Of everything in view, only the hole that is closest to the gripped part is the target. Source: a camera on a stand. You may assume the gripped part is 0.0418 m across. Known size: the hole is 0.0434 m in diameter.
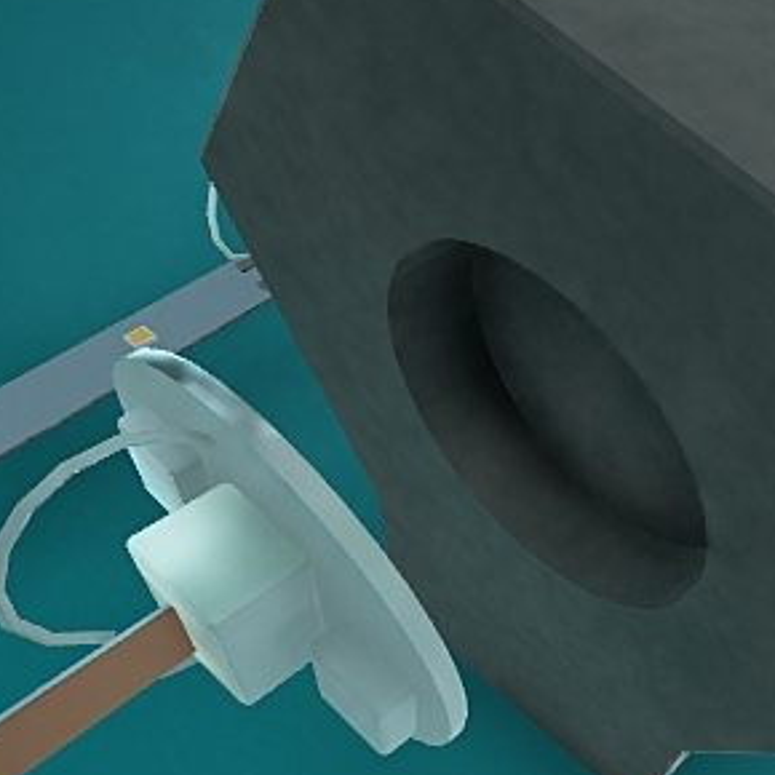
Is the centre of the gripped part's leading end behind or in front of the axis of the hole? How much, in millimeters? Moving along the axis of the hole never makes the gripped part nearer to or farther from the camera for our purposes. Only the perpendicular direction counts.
3 mm behind
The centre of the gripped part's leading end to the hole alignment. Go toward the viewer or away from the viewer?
Toward
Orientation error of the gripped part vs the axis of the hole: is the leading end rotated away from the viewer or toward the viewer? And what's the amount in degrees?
3° toward
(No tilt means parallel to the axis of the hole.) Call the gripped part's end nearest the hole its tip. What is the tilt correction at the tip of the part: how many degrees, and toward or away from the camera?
3° away from the camera
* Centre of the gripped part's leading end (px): (306, 554)
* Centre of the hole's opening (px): (541, 443)
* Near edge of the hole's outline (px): (640, 377)
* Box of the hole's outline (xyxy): [388, 238, 706, 609]
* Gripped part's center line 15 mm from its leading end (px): (146, 661)
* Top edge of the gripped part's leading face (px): (138, 357)
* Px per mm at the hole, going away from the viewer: 4.6
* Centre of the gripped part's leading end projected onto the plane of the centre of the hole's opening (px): (506, 418)
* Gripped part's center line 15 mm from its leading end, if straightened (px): (148, 663)
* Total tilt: 3°
